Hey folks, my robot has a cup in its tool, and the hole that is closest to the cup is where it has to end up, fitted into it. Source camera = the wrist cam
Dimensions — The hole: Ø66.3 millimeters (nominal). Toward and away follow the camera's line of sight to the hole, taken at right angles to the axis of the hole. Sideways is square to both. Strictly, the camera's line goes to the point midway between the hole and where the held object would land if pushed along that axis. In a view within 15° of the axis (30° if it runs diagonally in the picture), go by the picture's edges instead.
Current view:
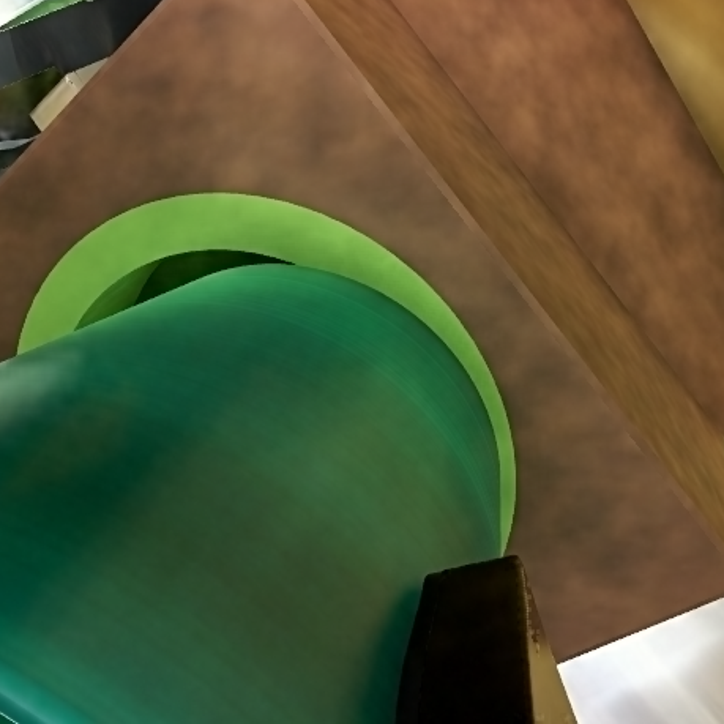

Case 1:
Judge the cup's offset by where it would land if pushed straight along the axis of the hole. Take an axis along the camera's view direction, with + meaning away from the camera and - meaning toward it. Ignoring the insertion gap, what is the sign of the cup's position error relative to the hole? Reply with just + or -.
-
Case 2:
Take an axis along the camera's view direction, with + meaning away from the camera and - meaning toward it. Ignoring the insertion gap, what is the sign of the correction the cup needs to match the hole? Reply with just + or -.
+
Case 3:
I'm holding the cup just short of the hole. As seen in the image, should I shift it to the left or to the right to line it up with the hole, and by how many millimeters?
To the left, 6 mm
